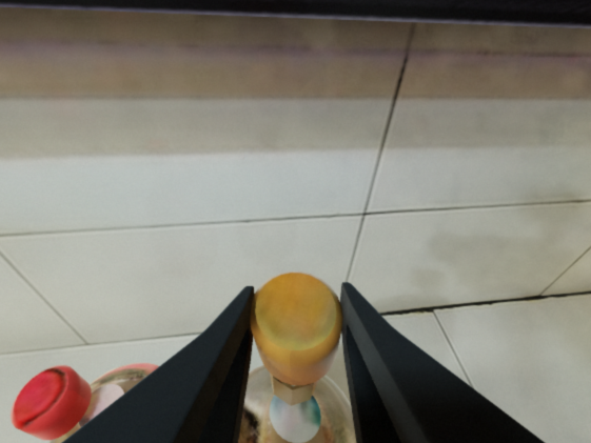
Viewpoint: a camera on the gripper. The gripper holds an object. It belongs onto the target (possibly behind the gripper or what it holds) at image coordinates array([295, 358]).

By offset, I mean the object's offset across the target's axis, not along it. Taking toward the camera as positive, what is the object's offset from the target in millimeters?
6 mm

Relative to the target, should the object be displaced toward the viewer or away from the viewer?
Away from the viewer

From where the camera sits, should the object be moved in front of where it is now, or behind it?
behind

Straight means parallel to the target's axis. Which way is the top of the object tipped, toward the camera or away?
toward

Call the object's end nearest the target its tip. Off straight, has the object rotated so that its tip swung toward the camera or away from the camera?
Away from the camera
